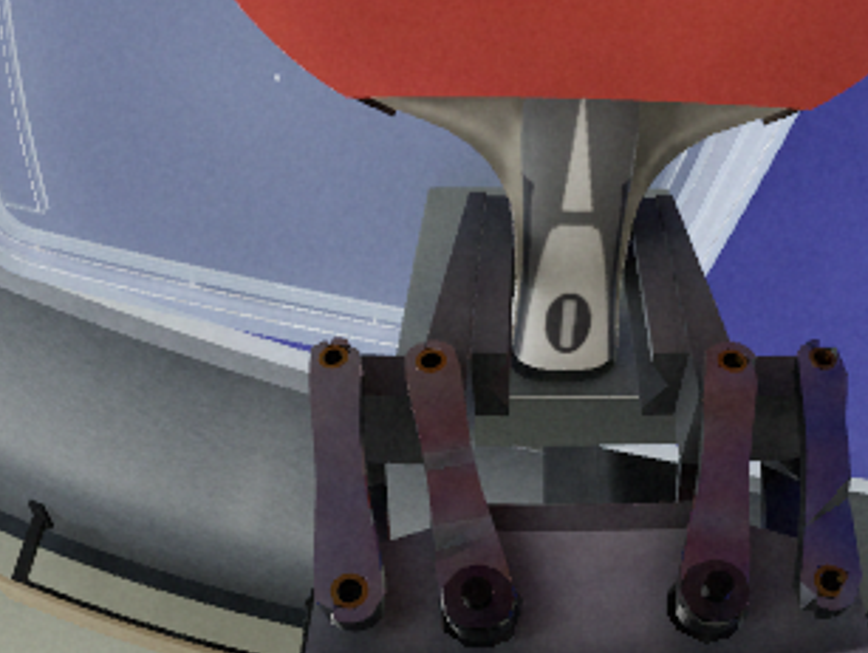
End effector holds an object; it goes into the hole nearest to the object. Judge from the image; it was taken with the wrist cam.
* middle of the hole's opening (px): (561, 350)
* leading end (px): (563, 338)
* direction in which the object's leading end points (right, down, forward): [-0.04, 0.64, 0.77]
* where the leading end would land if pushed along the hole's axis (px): (563, 343)
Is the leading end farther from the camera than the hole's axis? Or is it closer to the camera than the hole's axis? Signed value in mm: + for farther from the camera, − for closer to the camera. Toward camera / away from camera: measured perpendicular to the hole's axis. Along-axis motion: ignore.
+3.1
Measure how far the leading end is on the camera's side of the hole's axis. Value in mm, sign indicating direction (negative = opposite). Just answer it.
-3.1
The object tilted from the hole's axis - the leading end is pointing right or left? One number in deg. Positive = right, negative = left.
-1
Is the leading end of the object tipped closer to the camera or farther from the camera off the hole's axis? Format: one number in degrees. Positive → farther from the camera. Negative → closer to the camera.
+7
